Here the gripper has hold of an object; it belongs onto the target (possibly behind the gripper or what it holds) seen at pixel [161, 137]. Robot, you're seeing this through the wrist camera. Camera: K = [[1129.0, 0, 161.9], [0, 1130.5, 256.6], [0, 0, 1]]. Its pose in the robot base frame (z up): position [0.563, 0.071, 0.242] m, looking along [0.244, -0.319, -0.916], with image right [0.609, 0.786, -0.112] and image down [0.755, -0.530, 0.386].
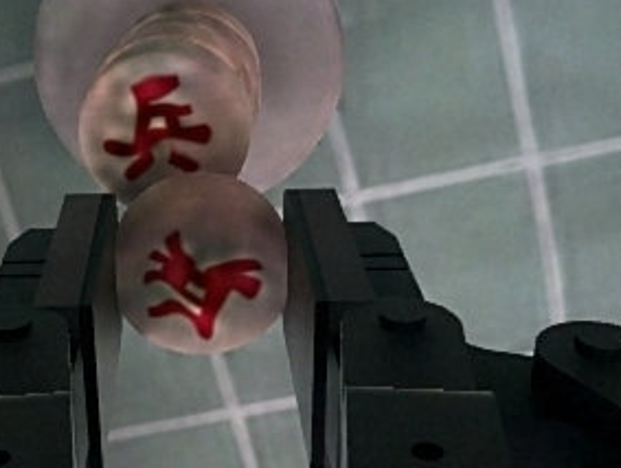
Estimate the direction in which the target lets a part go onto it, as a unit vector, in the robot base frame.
[0.00, 0.00, -1.00]
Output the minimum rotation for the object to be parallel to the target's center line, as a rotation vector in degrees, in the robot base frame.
[1, -8, 0]
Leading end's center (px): (200, 247)
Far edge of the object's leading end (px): (178, 318)
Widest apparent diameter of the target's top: 173 px
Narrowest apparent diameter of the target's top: 164 px
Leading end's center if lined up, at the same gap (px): (157, 148)
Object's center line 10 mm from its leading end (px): (201, 282)
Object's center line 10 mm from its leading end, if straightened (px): (194, 275)
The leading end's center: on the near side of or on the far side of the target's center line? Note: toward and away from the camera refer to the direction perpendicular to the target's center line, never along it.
Far side
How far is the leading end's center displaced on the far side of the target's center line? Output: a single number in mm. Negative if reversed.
13
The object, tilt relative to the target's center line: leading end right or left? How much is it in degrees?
7 degrees left
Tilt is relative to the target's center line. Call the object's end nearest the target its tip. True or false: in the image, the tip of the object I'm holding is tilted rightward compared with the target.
False
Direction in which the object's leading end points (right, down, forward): [0.02, -0.49, 0.87]
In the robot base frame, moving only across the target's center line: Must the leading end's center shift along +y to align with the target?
Yes
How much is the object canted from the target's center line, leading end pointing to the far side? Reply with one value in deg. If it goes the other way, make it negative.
-5
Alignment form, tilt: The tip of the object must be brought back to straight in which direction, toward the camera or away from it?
The tip must be brought back 5° away from the camera.
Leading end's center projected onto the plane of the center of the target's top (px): (203, 234)
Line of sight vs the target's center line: 18 degrees
